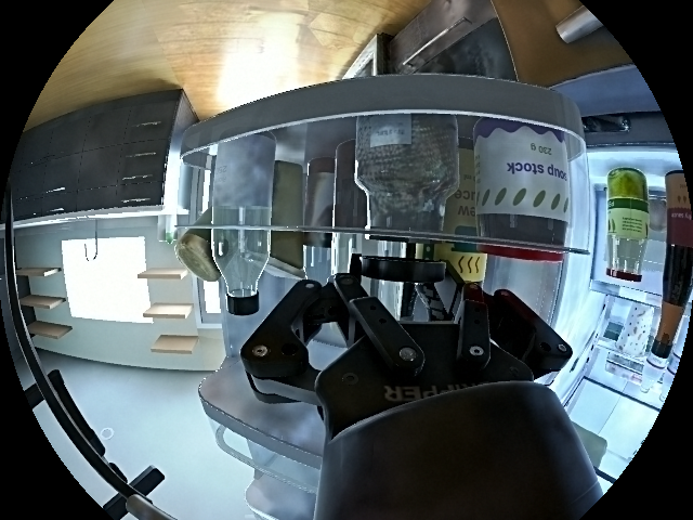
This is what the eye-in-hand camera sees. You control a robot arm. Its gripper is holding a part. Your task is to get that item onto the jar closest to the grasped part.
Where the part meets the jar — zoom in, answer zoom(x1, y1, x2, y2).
zoom(300, 180, 440, 320)
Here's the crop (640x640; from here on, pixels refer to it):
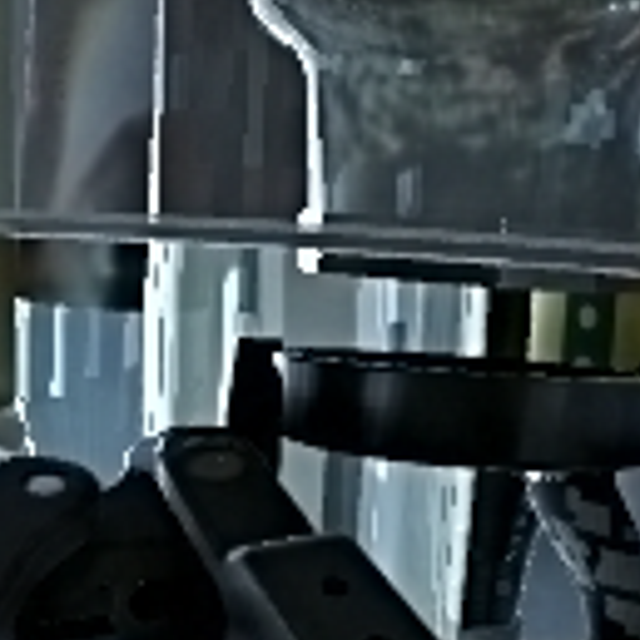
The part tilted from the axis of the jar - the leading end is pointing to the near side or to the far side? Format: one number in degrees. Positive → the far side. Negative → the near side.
+5
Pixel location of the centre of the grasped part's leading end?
(470, 362)
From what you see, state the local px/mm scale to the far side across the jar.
0.3
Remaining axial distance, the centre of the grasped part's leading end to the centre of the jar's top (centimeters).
1.22 cm
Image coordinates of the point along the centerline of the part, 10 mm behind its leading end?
(465, 430)
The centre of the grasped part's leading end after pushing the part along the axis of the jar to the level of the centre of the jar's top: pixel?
(476, 279)
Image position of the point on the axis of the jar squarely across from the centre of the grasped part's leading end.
(470, 362)
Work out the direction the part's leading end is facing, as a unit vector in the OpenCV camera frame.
[0.06, -1.00, -0.06]
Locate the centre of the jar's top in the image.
(477, 279)
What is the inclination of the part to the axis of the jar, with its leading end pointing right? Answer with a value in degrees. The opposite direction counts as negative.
-1
